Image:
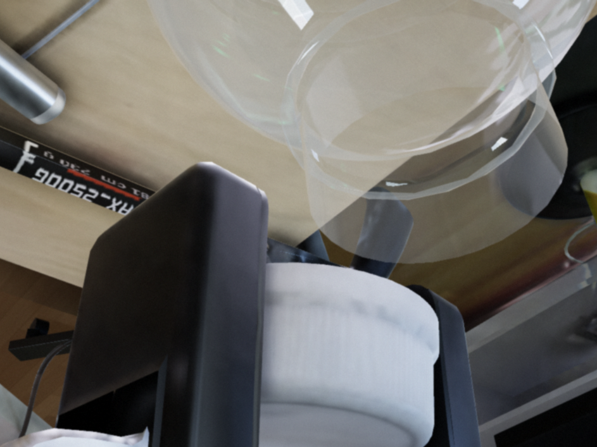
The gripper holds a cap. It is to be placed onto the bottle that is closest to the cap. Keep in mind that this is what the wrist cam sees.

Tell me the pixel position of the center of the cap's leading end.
[302, 324]
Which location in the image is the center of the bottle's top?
[416, 116]
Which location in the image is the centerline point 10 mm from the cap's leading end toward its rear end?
[297, 417]
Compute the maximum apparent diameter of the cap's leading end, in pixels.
270
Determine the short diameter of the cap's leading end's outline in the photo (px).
109
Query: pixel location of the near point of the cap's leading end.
[276, 261]
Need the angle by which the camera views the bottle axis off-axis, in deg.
44
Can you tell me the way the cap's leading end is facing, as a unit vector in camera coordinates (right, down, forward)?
[0.07, -0.87, 0.50]
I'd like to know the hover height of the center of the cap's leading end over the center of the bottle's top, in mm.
14.0
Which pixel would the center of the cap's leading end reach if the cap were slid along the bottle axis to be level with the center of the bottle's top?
[293, 223]
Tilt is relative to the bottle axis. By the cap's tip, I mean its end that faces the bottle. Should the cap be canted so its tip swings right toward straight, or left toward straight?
Left
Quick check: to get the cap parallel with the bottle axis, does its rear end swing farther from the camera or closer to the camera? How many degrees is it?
7° closer
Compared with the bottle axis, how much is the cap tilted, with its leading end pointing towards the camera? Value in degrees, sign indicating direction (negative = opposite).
7
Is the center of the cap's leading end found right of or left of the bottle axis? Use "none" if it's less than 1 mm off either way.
left
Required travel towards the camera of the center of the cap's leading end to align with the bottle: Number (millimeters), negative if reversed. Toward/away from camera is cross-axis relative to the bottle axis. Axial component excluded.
13.7
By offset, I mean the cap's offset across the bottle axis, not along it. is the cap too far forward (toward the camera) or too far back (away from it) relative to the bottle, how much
too far back, 13.7 mm
